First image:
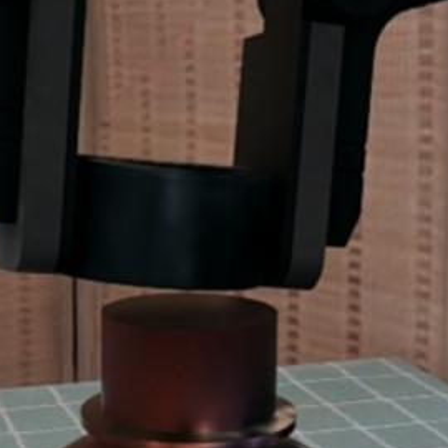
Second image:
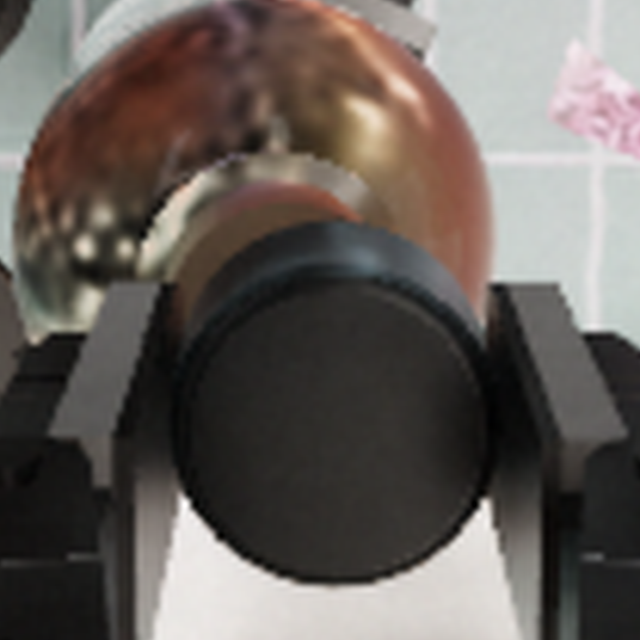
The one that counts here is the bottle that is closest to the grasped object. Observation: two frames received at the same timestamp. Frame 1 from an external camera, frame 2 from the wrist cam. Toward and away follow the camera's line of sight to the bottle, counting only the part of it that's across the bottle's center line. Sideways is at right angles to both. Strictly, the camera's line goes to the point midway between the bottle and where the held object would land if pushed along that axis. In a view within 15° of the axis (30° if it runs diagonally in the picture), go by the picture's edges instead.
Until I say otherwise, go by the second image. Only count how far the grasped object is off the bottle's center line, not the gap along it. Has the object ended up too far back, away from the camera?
Yes
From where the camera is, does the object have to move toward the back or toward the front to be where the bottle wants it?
front
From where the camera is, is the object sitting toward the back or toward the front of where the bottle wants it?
back
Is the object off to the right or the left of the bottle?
It's off to the right.
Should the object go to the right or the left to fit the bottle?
It should go to the left.
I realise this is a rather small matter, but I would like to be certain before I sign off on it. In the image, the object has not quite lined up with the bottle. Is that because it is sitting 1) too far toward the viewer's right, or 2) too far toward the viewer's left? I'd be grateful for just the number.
1
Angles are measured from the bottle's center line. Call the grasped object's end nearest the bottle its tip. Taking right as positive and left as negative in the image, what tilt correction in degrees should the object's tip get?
-7°
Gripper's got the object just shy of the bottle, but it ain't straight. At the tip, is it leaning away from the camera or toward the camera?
Toward
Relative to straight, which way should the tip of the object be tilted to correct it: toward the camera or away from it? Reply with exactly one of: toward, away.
away
